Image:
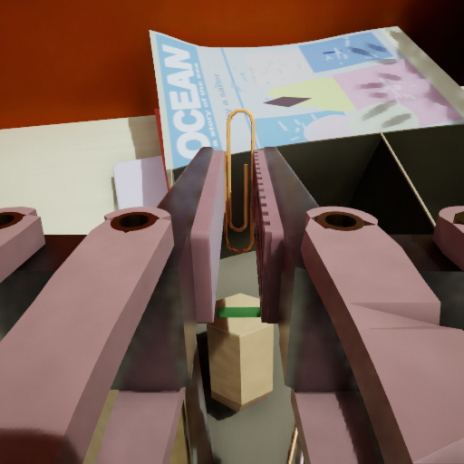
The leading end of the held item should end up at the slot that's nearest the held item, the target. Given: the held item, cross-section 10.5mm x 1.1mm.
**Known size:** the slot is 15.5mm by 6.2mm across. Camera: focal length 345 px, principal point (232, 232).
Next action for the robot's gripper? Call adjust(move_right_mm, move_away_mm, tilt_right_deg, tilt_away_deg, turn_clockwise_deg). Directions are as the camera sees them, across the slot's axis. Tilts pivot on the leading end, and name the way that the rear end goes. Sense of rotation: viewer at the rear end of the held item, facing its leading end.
adjust(-0.2, -3.2, -1, -1, -11)

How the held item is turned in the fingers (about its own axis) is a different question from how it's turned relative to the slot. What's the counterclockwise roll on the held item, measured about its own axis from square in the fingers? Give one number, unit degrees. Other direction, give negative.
-11.6

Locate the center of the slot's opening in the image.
(240, 312)

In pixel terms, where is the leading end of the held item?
(238, 253)

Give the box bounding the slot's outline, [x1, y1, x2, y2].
[217, 307, 262, 317]

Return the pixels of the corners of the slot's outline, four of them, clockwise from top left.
(219, 307), (261, 307), (262, 317), (217, 317)

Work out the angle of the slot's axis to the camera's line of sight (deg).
55.6

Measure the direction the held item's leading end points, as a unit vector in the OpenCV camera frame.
[0.01, 0.94, 0.34]

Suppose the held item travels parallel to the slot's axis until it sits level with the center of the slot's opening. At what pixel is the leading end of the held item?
(240, 307)

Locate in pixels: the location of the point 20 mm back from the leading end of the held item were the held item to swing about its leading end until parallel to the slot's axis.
(237, 197)
